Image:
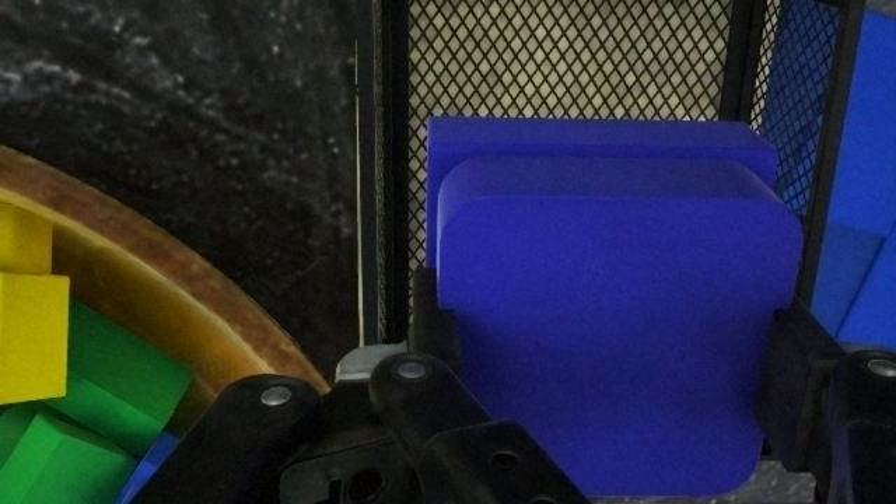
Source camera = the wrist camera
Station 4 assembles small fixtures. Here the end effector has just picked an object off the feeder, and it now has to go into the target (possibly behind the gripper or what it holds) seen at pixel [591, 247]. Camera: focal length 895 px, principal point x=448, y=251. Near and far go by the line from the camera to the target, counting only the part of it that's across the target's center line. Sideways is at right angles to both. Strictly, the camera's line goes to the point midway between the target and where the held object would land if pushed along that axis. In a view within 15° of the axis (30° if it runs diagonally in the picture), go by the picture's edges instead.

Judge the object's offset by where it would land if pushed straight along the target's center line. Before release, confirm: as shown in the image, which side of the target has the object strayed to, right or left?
Left
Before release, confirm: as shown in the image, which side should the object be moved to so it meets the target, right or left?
Right
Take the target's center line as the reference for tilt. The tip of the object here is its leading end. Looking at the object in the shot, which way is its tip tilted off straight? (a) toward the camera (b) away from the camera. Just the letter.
a
